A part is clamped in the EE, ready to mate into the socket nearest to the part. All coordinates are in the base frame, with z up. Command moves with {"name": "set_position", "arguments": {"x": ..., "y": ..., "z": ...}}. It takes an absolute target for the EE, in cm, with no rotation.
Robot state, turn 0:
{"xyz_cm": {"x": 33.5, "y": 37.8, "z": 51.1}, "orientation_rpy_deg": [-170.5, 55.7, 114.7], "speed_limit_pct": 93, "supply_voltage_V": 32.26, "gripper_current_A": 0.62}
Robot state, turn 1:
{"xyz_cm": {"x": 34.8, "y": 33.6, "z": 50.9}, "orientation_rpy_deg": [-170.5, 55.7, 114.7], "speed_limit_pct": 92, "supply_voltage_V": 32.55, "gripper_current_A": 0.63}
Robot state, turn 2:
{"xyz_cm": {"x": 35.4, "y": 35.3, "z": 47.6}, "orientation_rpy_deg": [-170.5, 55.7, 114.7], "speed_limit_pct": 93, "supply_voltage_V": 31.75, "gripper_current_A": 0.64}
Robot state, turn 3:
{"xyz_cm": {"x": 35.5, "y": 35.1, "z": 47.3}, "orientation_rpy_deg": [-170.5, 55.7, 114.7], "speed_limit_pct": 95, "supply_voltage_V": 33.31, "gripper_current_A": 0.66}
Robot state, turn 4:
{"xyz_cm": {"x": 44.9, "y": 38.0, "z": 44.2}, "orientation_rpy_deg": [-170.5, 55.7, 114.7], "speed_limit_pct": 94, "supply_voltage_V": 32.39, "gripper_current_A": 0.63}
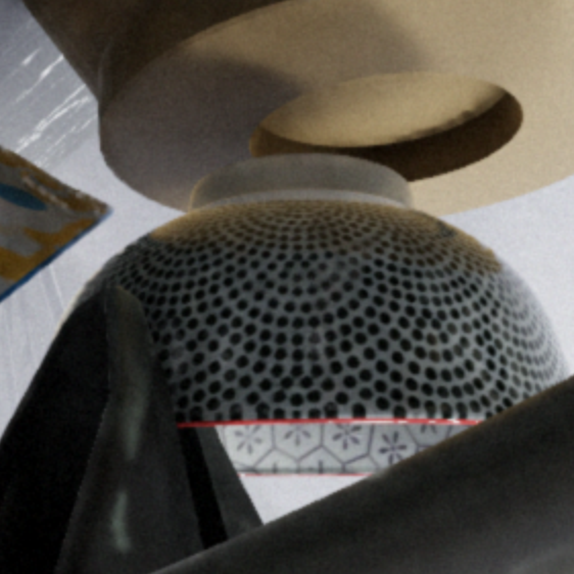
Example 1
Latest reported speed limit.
94%
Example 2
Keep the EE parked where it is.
{"name": "set_position", "arguments": {"x": 44.9, "y": 38.0, "z": 44.2}}
